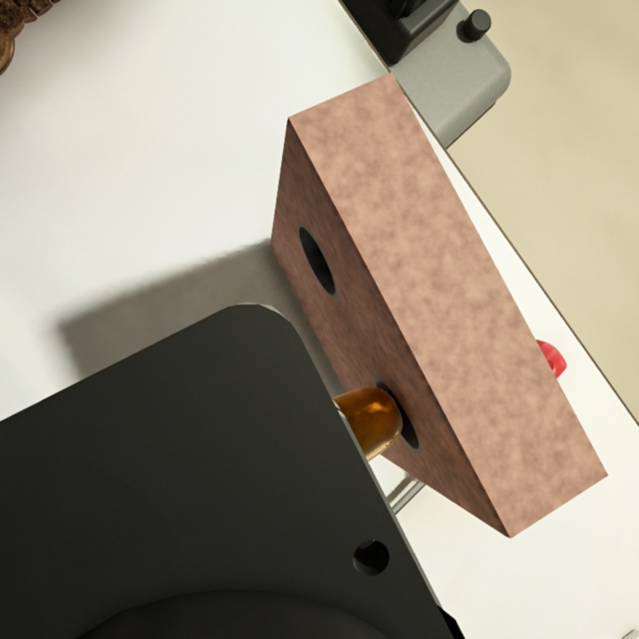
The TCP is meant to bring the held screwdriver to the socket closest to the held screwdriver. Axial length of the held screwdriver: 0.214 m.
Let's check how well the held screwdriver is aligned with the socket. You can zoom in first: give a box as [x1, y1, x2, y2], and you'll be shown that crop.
[300, 300, 490, 490]
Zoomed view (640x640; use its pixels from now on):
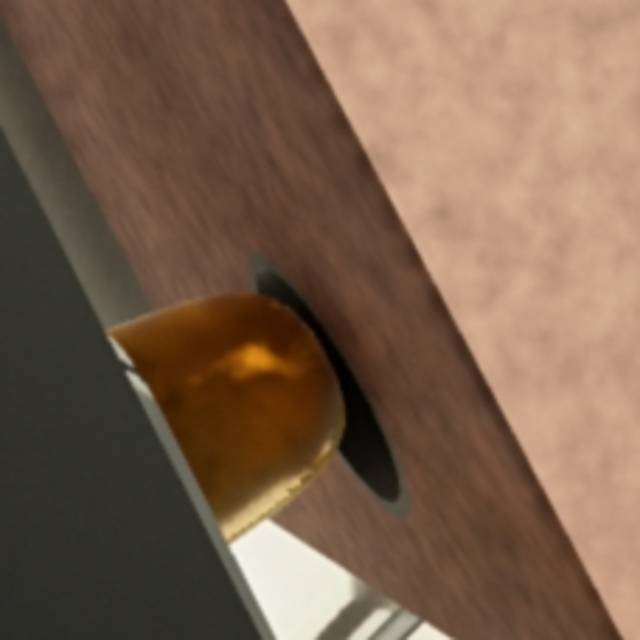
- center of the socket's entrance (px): (325, 383)
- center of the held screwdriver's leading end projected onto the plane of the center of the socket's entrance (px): (326, 351)
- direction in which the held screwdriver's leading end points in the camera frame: [0.88, -0.44, 0.14]
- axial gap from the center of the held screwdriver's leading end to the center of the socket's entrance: 1 mm
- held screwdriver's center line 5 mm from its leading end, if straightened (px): (273, 381)
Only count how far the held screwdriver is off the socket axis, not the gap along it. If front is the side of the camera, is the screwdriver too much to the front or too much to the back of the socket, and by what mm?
Too much to the front, 8 mm.
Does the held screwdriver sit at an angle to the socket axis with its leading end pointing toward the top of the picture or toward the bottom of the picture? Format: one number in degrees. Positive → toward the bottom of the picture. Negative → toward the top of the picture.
1
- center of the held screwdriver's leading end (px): (319, 355)
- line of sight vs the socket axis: 78°
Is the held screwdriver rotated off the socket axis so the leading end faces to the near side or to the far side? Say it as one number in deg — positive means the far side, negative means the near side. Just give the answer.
-1
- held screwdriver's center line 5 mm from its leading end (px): (273, 380)
